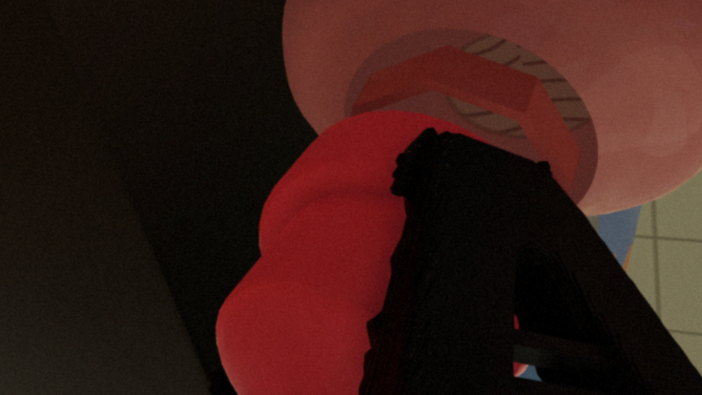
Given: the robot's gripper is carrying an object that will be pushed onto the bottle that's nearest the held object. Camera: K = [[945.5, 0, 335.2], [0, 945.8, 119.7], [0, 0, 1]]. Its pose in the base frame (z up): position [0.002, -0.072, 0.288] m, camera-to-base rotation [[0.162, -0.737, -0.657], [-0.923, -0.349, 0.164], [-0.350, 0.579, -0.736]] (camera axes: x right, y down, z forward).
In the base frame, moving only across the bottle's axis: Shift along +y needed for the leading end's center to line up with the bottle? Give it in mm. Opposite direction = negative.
-0.4
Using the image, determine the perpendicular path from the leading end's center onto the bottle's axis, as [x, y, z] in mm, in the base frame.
[4.5, -0.4, 0.0]
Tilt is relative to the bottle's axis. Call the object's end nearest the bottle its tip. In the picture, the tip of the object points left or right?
right
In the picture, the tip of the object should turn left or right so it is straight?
left
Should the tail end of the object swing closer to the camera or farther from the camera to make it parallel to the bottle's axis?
farther
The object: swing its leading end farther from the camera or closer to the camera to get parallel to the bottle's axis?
closer
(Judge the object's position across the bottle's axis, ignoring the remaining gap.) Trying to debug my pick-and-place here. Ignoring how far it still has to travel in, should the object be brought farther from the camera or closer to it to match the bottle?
Closer
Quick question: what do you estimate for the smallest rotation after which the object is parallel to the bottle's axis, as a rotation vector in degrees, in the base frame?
[7, -3, 0]
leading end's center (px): (422,236)
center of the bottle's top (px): (447,180)
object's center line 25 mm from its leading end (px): (332,376)
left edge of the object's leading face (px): (297,170)
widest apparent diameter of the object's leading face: 294 px
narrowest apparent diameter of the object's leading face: 209 px
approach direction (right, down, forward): [0.35, -0.58, 0.74]
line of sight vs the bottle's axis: 43°
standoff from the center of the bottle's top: 6.4 mm
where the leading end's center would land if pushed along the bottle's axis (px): (436,203)
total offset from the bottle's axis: 4.6 mm
